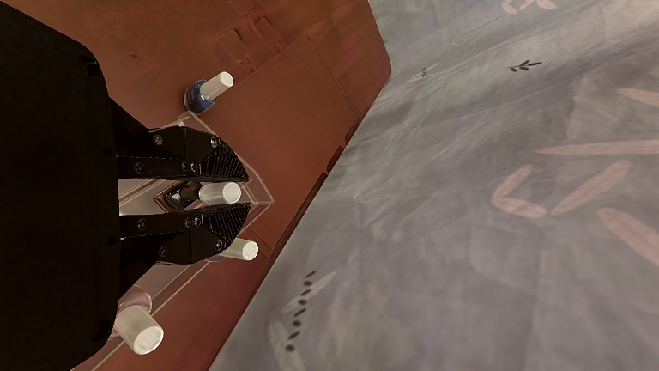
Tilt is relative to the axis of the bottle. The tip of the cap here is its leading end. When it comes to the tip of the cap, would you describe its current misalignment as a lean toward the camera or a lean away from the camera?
Toward

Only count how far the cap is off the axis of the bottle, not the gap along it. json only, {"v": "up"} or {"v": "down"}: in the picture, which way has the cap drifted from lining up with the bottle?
{"v": "down"}

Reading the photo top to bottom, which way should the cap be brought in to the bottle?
Toward the top

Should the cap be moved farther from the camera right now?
Yes

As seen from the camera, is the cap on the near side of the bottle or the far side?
near

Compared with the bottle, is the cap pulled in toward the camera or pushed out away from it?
Pulled in
